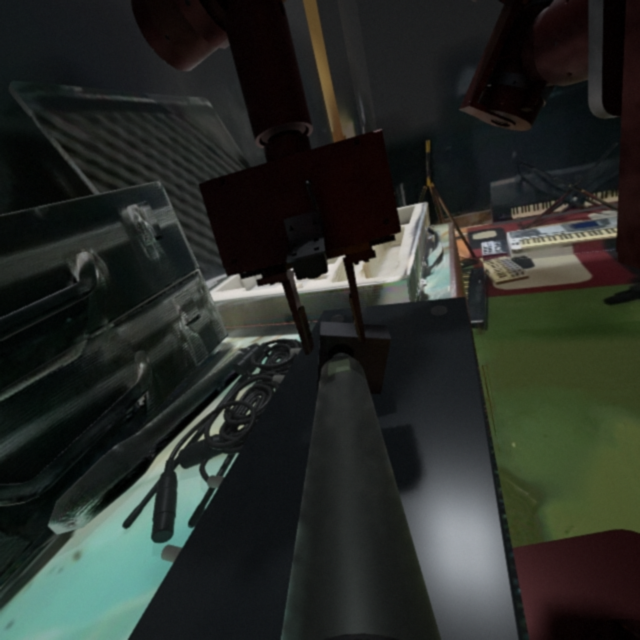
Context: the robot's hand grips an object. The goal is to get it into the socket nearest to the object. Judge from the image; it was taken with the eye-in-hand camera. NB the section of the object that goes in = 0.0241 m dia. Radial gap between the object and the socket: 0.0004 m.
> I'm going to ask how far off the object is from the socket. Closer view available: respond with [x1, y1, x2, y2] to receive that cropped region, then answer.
[270, 330, 400, 460]
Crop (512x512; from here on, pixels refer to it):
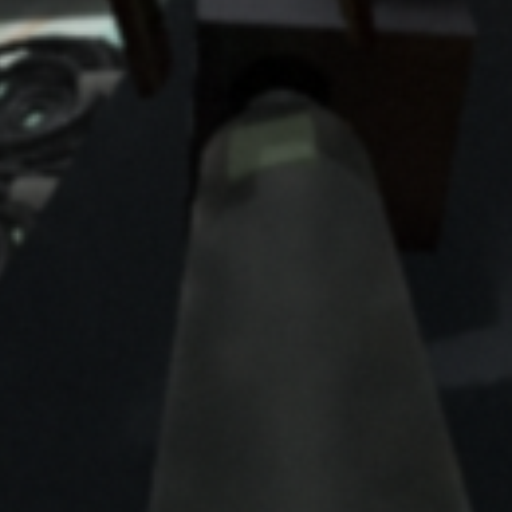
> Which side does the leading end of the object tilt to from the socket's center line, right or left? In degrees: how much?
0°
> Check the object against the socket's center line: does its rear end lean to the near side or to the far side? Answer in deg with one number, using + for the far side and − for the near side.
-15
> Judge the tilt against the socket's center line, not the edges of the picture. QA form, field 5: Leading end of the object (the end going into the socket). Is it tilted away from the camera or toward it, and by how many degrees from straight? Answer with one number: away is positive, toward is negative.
15°
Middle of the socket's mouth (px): x=280, y=97
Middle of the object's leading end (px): x=282, y=135
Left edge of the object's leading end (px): x=235, y=138
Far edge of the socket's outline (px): x=283, y=139
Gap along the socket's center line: 13.3 mm
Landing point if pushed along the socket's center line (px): x=280, y=103
